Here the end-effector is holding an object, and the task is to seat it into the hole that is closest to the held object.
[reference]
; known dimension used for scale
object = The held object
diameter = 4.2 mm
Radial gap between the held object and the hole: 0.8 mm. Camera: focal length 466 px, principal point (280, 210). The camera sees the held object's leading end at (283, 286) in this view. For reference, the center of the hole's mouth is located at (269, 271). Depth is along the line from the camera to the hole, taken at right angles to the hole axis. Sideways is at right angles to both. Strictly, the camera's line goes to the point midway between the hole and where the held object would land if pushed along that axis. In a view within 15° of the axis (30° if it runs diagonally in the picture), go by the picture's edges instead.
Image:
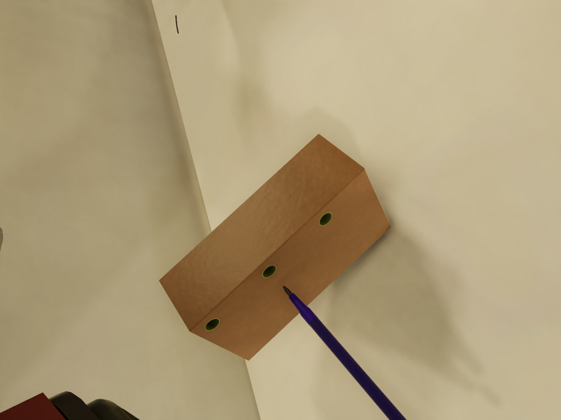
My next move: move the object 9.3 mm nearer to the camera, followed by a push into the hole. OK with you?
Yes. It's already straight, so go ahead.
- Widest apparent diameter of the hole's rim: 15 px
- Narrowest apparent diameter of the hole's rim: 8 px
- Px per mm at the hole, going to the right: 2.7
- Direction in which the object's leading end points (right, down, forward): [-0.55, -0.55, 0.63]
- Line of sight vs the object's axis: 58°
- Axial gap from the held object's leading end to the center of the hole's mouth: 3.3 mm
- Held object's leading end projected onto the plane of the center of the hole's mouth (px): (278, 280)
